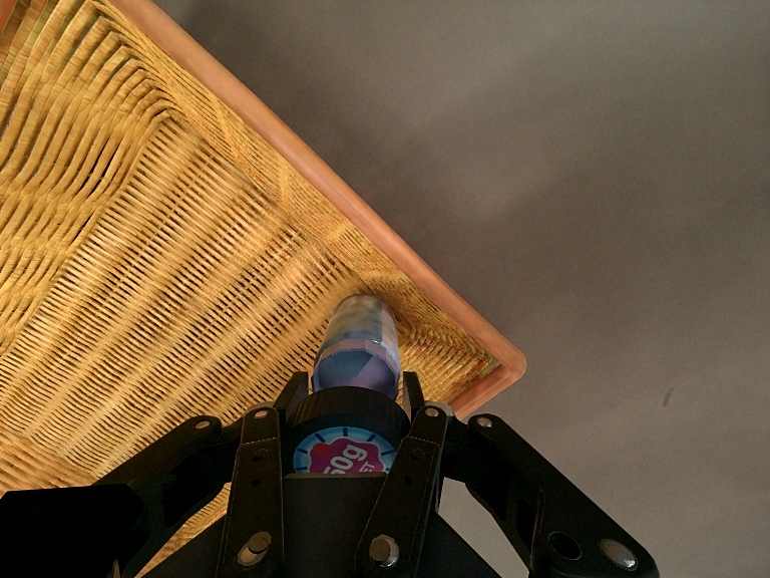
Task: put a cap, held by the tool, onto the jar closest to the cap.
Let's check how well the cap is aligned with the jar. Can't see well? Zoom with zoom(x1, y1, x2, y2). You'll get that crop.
zoom(180, 250, 420, 490)
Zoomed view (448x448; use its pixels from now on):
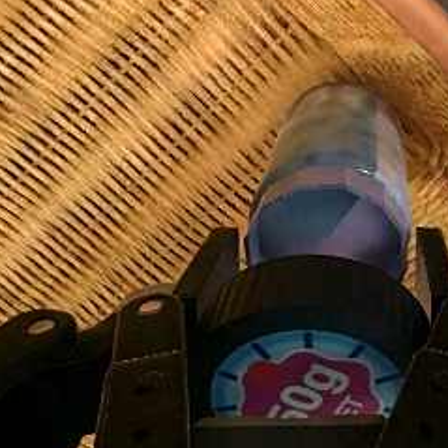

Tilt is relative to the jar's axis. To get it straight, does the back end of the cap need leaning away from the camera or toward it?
Toward the camera

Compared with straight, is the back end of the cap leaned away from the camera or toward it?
Away from the camera

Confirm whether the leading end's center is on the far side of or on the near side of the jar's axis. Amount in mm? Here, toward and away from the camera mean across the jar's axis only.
1 mm to the far side
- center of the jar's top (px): (326, 256)
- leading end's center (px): (316, 343)
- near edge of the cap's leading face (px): (328, 253)
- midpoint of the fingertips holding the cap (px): (332, 259)
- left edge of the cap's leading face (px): (198, 332)
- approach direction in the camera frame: [-0.01, -0.32, 0.95]
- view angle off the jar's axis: 38°
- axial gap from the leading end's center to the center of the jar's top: 30 mm
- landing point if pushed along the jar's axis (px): (327, 257)
